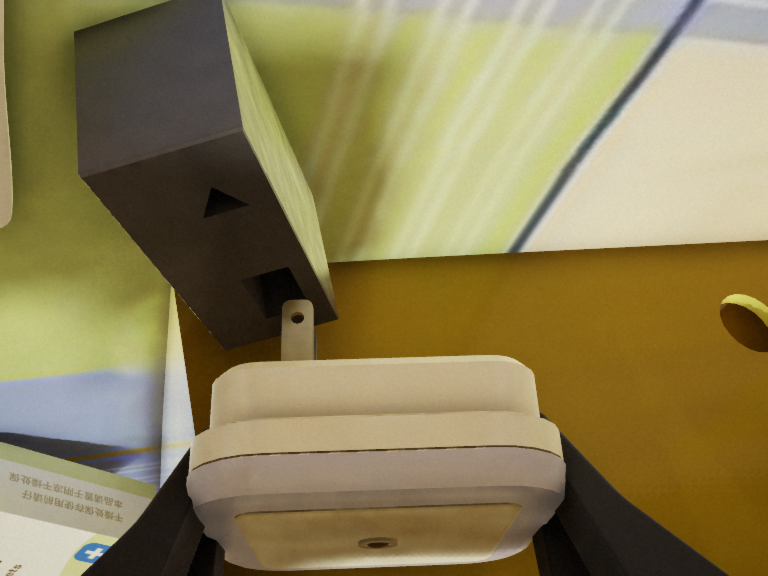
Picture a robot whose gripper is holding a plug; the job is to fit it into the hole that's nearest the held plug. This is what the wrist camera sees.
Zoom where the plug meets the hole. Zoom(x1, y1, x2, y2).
zoom(60, 150, 480, 570)
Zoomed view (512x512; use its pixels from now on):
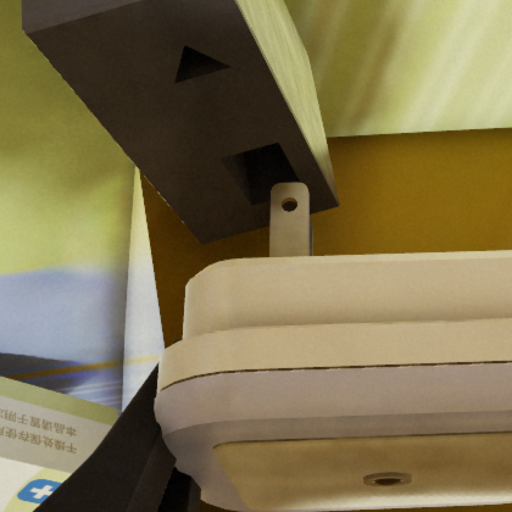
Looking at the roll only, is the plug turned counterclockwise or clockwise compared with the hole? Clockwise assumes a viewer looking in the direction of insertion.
clockwise
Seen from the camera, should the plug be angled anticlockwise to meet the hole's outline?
Yes
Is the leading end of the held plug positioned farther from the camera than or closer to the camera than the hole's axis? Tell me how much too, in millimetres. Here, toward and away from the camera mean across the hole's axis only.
farther, 3.4 mm
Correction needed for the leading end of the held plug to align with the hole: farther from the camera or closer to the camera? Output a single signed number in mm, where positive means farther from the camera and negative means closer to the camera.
-3.4
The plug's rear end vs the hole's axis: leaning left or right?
left
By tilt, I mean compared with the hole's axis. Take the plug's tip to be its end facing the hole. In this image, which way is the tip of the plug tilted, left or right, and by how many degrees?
Right, 10 degrees
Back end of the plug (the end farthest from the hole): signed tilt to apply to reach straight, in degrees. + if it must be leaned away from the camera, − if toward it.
-2°
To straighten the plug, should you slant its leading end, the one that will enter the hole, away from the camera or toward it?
away
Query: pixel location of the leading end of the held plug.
[292, 201]
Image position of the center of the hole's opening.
[264, 175]
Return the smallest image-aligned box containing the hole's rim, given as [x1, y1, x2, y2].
[220, 142, 305, 205]
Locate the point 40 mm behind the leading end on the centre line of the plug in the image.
[290, 426]
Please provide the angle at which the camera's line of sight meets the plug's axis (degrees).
63°
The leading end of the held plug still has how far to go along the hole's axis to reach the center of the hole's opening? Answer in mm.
4.2 mm
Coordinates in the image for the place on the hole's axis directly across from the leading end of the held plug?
[267, 195]
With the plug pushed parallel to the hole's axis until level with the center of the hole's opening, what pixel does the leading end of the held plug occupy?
[288, 181]
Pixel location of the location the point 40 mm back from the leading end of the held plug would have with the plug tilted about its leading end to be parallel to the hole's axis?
[333, 418]
